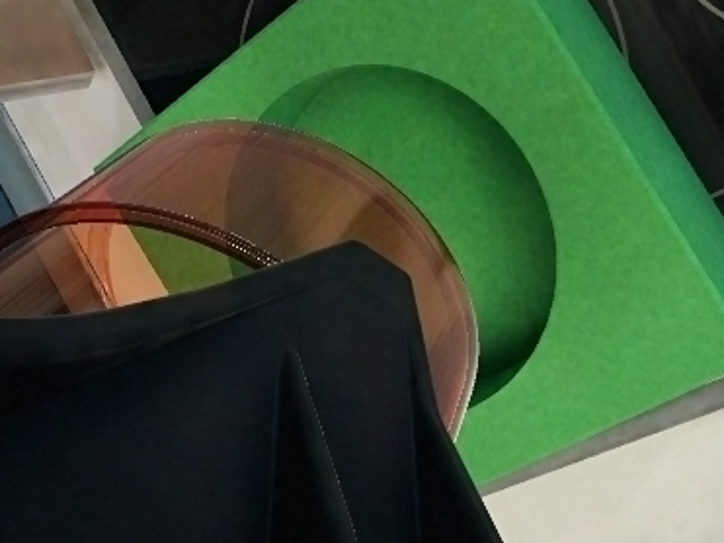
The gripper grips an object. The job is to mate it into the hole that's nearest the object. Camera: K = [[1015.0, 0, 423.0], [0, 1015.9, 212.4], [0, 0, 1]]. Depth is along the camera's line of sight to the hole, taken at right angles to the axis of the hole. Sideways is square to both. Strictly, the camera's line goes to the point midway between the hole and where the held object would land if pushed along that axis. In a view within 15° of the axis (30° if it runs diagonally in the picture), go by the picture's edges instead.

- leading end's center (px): [278, 306]
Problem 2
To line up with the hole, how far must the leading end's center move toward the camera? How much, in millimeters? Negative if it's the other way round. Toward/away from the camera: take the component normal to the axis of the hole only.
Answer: 0.4
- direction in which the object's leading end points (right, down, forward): [0.30, -0.49, 0.82]
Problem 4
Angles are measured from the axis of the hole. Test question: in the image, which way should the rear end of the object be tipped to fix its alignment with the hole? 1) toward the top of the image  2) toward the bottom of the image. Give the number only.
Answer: 1
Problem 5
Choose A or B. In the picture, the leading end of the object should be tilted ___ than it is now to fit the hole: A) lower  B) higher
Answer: A
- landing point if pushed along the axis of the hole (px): [377, 249]
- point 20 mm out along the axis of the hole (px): [337, 273]
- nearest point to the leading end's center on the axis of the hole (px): [280, 306]
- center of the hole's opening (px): [379, 248]
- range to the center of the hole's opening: 23.0 cm
